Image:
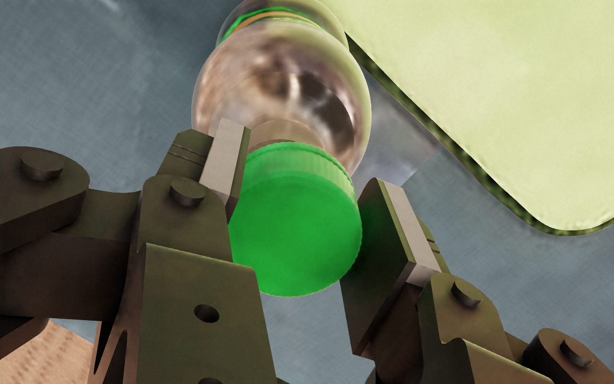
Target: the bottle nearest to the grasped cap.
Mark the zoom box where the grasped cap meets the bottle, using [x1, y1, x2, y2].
[160, 60, 370, 270]
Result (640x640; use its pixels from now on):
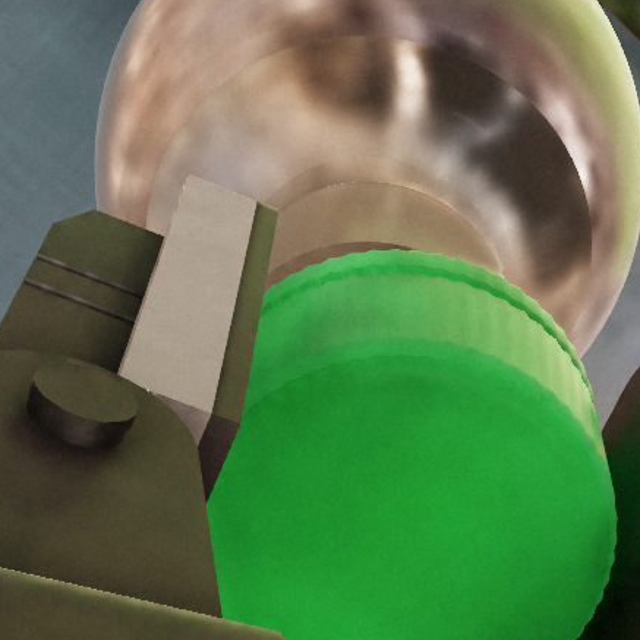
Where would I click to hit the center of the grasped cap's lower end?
[394, 435]
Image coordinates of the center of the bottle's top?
[367, 383]
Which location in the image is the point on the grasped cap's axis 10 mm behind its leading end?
[396, 498]
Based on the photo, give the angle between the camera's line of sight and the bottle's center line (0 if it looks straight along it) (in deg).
26
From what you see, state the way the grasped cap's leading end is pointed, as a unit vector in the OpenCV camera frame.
[-0.05, -0.43, 0.90]
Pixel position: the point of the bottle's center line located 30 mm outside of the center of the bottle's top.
[364, 572]
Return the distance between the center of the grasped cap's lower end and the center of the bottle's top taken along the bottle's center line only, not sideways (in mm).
14.6
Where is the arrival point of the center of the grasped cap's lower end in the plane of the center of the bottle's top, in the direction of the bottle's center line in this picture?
[393, 355]
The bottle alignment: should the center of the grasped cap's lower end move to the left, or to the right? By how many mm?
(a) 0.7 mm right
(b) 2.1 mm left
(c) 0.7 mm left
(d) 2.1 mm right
b
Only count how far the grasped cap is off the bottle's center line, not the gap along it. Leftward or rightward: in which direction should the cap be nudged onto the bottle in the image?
Leftward
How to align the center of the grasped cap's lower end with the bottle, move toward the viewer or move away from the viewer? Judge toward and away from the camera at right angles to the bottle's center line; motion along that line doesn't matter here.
Away
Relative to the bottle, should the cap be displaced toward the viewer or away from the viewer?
Away from the viewer
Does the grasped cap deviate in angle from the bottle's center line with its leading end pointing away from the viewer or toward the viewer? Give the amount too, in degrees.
1° away
